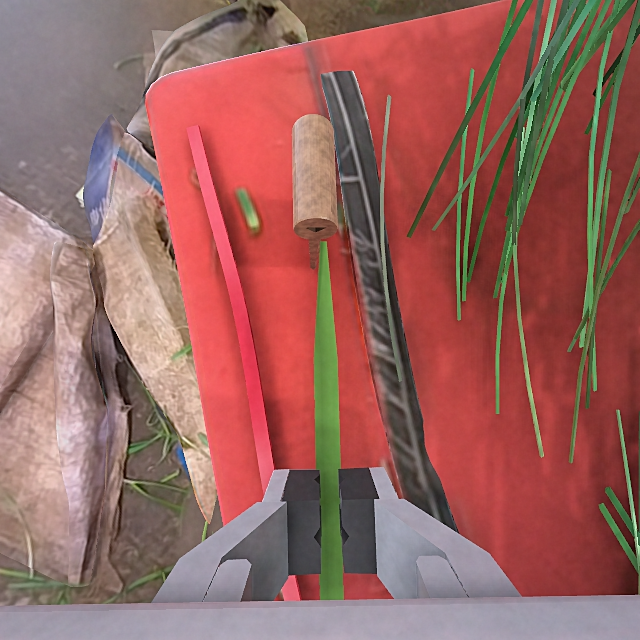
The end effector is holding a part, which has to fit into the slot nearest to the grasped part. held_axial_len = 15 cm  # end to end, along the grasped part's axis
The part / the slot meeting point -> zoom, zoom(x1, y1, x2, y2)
zoom(240, 200, 400, 360)
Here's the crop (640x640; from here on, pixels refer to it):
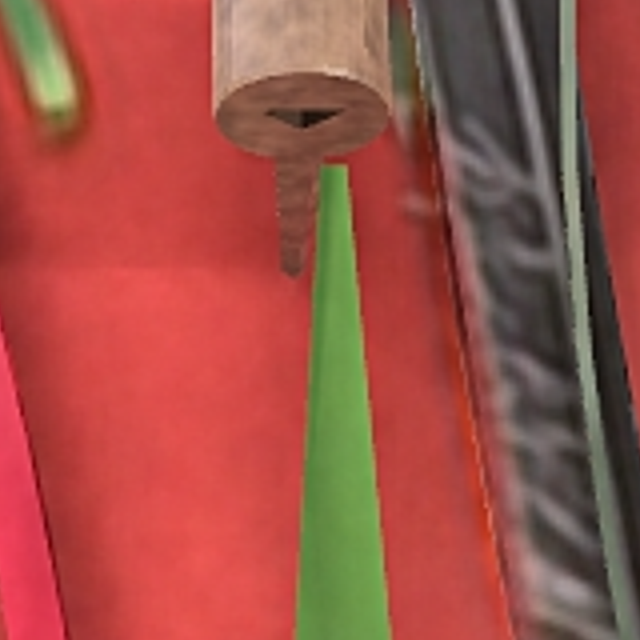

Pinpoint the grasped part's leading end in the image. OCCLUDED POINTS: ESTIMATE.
(332, 166)

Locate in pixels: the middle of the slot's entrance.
(302, 120)

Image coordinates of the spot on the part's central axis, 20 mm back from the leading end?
(339, 413)

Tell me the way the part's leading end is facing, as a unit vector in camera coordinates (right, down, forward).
[-0.03, -1.00, 0.04]

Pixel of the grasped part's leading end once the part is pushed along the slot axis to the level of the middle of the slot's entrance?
(330, 94)

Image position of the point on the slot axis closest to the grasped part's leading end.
(304, 188)

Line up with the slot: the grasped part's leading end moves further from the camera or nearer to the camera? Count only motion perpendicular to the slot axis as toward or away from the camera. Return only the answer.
further

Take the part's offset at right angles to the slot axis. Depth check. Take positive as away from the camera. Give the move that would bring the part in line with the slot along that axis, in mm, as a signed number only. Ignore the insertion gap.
+4.0

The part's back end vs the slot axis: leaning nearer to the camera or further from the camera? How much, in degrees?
5 degrees further

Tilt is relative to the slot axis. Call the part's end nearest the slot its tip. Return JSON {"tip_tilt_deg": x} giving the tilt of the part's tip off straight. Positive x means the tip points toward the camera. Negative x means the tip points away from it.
{"tip_tilt_deg": 5}
